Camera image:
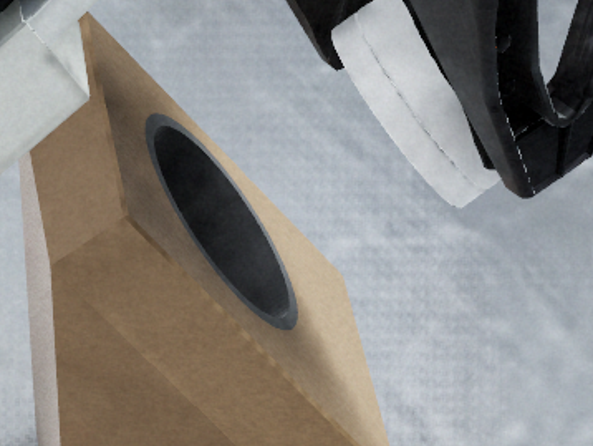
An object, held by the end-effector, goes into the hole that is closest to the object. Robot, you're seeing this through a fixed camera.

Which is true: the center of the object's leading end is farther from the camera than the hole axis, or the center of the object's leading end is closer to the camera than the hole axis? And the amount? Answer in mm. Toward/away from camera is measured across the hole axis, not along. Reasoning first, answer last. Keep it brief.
Leading end at (396, 119), hole at (222, 221)
Gap along the axis ≈ 34.9 mm
Pushed straight in, it lands at (197, 251)
Its miss has a component of 37.2 px closer to the camera
Scale that way ≈ 1.85 px/mm
Offset = 37.2 / 1.85 = 20.1 mm
Answer: 20.1 mm closer

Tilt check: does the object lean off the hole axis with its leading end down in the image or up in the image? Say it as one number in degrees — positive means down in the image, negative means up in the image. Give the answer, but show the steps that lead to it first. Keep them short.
Leading end at (396, 119)
10 mm back along its center line: (453, 77)
If it were straight, that would be at (454, 80)
The difference has a component of 2.8 px up in the image
At about 7.13 px/mm, that's 2.8 / 7.13 = 0.4 mm
Its rear end leans asin(0.4 / 10) = 2° that way, so its leading end points down in the image
Answer: +2

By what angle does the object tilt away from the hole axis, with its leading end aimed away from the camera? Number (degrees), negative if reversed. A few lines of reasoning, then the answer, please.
If it were straight, the object would be seen about 78° from end-on
It's seen about 82° from end-on
Its rear end leans 82 - 78 = 4° farther from the camera, so its leading end points closer to the camera
Answer: -4
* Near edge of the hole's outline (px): (196, 238)
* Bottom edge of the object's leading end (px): (460, 208)
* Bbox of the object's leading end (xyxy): [330, 29, 461, 208]
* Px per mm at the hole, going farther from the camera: 1.8
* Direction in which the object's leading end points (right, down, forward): [-0.79, 0.57, 0.20]
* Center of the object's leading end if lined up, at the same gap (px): (414, 93)
